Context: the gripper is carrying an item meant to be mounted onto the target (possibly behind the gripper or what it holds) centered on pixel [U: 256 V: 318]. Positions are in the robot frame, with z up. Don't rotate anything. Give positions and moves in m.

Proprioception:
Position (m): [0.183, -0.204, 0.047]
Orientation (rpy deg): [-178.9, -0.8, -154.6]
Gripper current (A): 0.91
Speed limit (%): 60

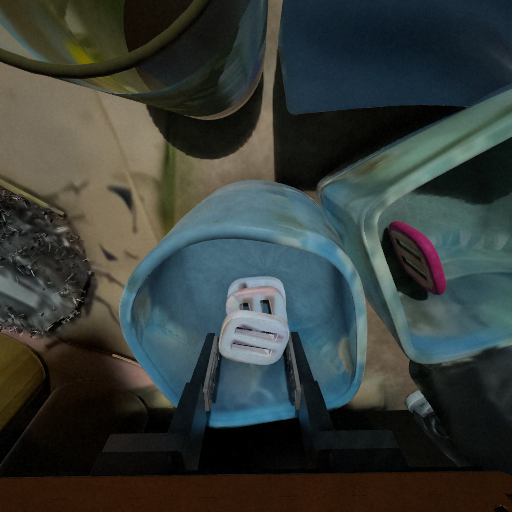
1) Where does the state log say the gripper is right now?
[0.183, -0.204, 0.047]
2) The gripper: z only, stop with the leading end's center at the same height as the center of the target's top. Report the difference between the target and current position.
[0.000, 0.000, -0.013]
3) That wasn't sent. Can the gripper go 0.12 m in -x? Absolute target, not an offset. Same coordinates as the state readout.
[0.063, -0.204, 0.047]
